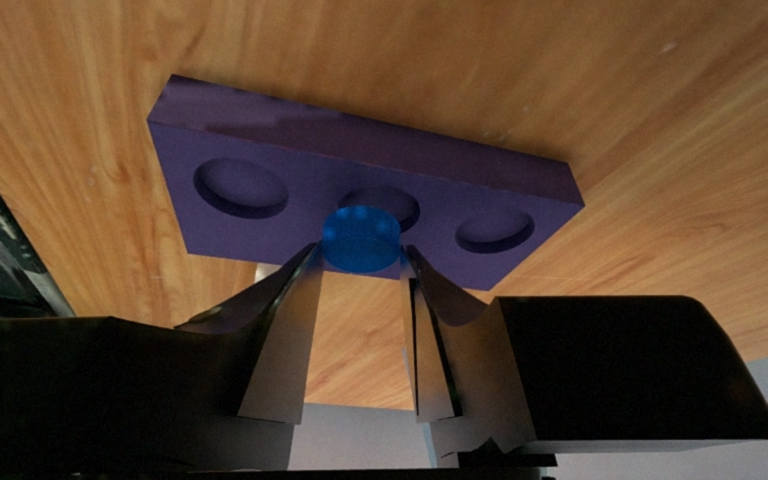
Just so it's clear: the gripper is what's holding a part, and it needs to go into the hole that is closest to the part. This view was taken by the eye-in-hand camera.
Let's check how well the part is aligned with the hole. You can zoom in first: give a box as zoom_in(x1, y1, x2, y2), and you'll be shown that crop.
zoom_in(260, 80, 500, 320)
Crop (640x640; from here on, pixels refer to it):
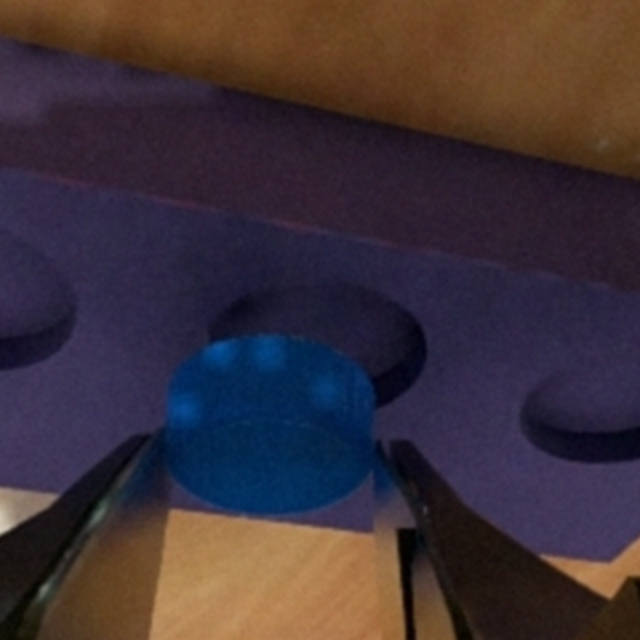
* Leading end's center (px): [271, 400]
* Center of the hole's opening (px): [315, 357]
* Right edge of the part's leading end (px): [374, 401]
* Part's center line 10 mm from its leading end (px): [270, 457]
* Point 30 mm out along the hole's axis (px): [314, 519]
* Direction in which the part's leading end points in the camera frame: [-0.02, -0.83, 0.56]
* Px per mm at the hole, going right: 6.2
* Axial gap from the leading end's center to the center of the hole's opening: 13.9 mm
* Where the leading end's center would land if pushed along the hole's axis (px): [274, 328]
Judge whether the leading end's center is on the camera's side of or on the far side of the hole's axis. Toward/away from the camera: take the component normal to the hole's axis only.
Camera's side
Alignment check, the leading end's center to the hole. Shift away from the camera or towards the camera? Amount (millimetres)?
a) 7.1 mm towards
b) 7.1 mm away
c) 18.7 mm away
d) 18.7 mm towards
b
